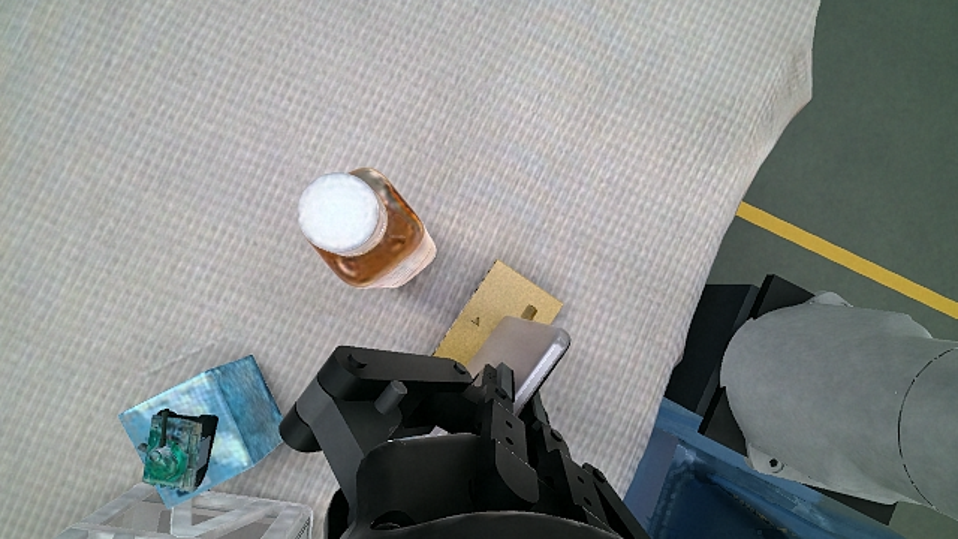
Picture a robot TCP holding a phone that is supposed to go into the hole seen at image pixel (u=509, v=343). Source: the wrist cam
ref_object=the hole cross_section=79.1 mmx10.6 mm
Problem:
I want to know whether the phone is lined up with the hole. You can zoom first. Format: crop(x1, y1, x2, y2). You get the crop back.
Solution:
crop(370, 240, 600, 470)
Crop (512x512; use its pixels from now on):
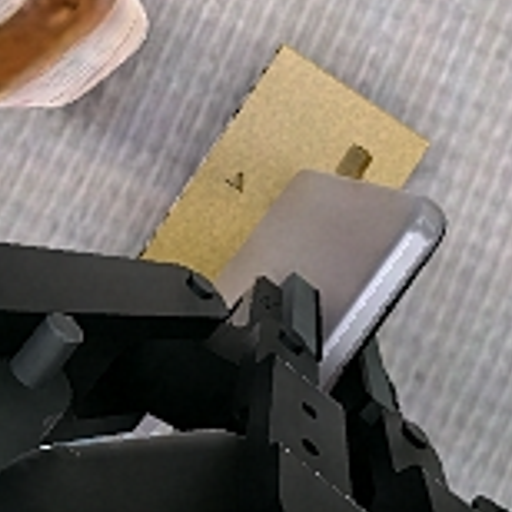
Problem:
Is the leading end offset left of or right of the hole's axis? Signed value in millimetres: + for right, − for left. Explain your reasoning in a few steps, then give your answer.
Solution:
Leading end at [247, 253], hole at [310, 230]
Gap along the axis ≈ 27.3 mm
Pushed straight in, it lands at [242, 241]
Its miss has a component of 67.6 px left
Scale that way ≈ 2.48 px/mm
Offset = 67.6 / 2.48 = 27.3 mm
=> -27.3
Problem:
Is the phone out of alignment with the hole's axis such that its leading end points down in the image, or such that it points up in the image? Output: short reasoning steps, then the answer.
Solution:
Leading end at [247, 253]
50 mm back along its center line: [261, 274]
If it were straight, that would be at [257, 282]
The difference has a component of 7.1 px up in the image
At about 3.23 px/mm, that's 7.1 / 3.23 = 2.2 mm
Its rear end leans asin(2.2 / 50) = 3° that way, so its leading end points down in the image
=> down
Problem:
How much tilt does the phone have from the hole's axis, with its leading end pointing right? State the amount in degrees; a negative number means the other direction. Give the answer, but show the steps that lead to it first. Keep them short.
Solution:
Leading end at [247, 253]
50 mm back along its center line: [261, 274]
If it were straight, that would be at [257, 282]
The difference has a component of 3.9 px right
At about 3.19 px/mm, that's 3.9 / 3.19 = 1.2 mm
Its rear end leans asin(1.2 / 50) = 1° that way, so its leading end points left
=> -1
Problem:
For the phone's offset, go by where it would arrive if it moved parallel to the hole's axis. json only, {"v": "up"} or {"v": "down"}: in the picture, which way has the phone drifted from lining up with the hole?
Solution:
{"v": "down"}
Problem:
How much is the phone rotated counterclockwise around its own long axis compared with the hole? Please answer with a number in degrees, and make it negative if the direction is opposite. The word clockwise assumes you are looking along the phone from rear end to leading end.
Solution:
-4
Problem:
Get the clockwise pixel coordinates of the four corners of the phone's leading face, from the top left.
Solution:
[295, 173], [310, 185], [198, 336], [182, 323]
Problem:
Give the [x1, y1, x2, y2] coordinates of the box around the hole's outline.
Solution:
[244, 141, 375, 320]
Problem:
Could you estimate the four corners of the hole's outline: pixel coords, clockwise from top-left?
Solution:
[353, 141], [375, 156], [266, 320], [244, 306]
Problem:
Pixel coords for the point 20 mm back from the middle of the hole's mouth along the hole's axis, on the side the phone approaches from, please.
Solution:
[317, 238]
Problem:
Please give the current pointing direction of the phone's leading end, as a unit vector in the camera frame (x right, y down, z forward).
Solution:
[-0.08, 0.08, 0.99]
